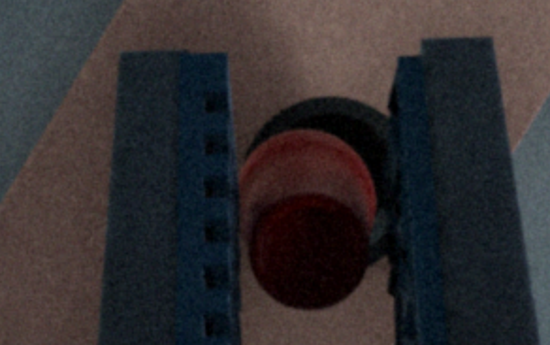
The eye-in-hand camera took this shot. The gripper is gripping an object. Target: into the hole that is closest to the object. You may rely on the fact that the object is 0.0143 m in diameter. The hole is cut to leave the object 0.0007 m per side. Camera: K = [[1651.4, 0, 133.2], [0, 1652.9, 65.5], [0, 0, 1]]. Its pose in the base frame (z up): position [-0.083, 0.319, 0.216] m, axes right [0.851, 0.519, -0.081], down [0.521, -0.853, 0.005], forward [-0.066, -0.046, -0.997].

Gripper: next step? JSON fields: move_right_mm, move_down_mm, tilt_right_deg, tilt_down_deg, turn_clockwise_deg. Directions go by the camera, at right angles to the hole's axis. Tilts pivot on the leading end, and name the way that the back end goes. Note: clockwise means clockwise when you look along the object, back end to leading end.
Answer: {"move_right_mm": 2.9, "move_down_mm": -0.6, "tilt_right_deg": 1, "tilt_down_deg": -4, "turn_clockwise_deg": 0}
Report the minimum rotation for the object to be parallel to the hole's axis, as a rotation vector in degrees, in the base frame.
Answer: [-3, -1, 0]
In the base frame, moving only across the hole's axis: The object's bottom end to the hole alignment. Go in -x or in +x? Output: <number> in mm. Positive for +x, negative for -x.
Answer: +2.2
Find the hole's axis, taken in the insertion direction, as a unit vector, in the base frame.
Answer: [0.00, 0.00, -1.00]
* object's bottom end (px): (304, 197)
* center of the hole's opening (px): (329, 185)
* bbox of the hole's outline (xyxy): [257, 113, 402, 257]
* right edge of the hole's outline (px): (402, 186)
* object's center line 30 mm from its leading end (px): (308, 248)
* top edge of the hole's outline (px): (330, 113)
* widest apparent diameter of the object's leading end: 138 px
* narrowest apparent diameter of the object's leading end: 136 px
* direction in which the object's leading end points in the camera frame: [0.09, -0.07, 0.99]
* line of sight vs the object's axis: 8 degrees
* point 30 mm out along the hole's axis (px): (342, 211)
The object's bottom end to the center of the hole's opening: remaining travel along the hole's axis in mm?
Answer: Hard to tell when looking along the axis: roughly 0 to 18 mm. A look from the side would help.
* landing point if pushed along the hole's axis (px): (302, 191)
